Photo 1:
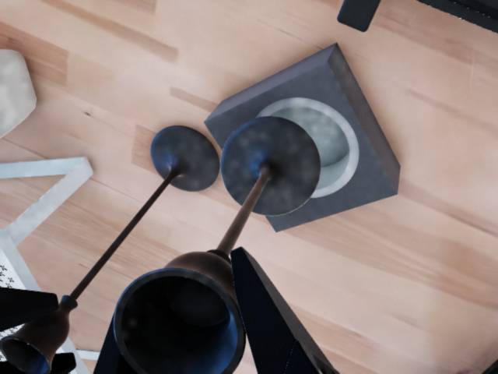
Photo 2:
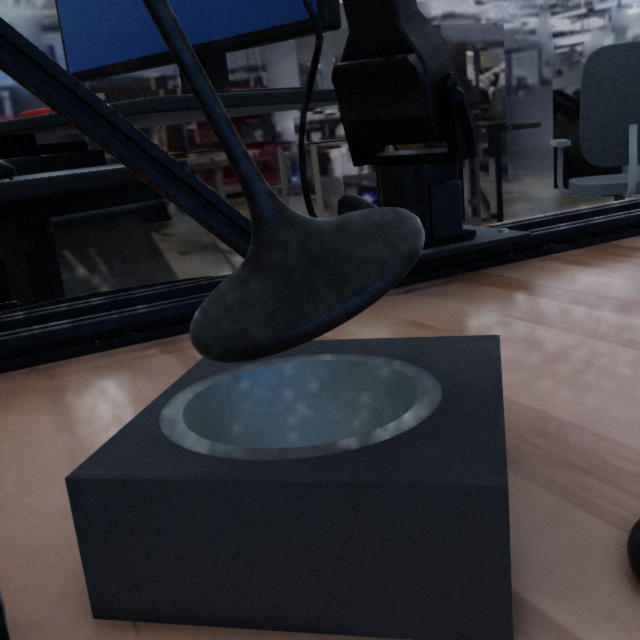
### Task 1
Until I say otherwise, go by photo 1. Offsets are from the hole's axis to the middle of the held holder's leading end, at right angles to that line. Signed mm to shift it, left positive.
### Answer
-15.3 mm
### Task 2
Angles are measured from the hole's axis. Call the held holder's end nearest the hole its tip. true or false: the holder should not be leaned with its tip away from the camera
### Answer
true
